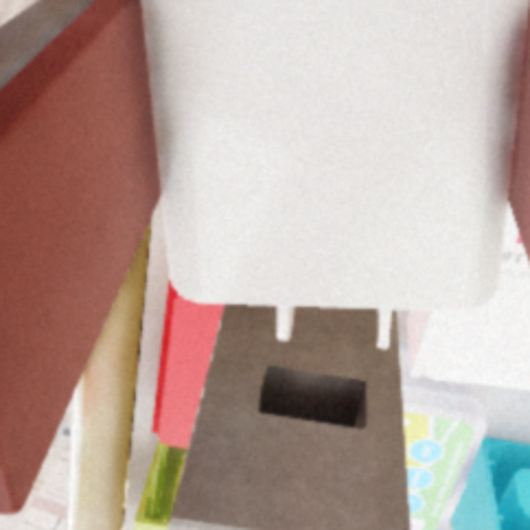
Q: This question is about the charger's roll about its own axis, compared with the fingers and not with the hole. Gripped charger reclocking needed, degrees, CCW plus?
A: +3°
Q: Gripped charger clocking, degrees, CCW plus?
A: -3°
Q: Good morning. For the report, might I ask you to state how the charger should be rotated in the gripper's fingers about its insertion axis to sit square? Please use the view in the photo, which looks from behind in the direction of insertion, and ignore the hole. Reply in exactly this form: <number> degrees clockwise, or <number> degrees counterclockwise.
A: 3 degrees counterclockwise
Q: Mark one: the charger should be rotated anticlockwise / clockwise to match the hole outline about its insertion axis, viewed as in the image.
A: anticlockwise
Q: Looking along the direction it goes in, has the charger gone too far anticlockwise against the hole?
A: No
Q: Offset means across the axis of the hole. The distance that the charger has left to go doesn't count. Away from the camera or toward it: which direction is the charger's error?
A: Toward the camera.
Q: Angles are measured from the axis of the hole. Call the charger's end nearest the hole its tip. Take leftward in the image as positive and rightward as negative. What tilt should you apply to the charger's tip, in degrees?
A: 10°
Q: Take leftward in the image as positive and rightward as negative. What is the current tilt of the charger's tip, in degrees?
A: -10°
